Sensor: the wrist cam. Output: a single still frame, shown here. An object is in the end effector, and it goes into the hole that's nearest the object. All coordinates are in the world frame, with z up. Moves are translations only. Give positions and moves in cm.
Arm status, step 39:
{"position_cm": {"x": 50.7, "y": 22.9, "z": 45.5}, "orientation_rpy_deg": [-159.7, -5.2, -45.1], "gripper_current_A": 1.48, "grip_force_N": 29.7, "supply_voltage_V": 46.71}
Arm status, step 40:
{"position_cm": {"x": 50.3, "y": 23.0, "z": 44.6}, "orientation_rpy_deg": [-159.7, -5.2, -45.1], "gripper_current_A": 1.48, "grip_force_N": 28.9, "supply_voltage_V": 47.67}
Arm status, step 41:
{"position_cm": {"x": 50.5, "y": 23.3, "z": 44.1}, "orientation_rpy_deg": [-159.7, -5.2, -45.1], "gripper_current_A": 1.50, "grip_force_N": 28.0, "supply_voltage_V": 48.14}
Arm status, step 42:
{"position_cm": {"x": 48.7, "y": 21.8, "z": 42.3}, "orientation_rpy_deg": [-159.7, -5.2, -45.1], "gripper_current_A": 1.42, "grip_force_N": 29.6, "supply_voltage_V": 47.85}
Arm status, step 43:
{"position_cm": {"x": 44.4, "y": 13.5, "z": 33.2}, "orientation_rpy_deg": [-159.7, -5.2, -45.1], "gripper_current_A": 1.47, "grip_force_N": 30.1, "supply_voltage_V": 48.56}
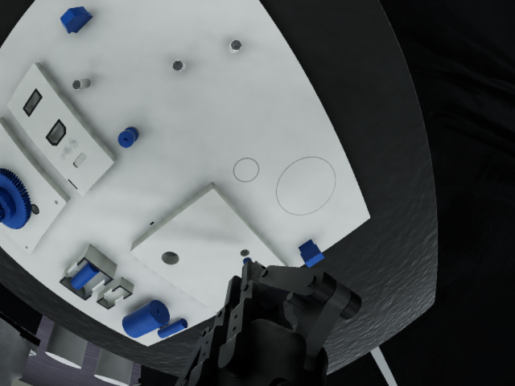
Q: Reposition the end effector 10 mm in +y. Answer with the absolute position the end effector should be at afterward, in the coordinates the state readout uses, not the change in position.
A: {"x": 44.4, "y": 14.5, "z": 33.2}
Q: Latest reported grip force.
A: 30.1 N
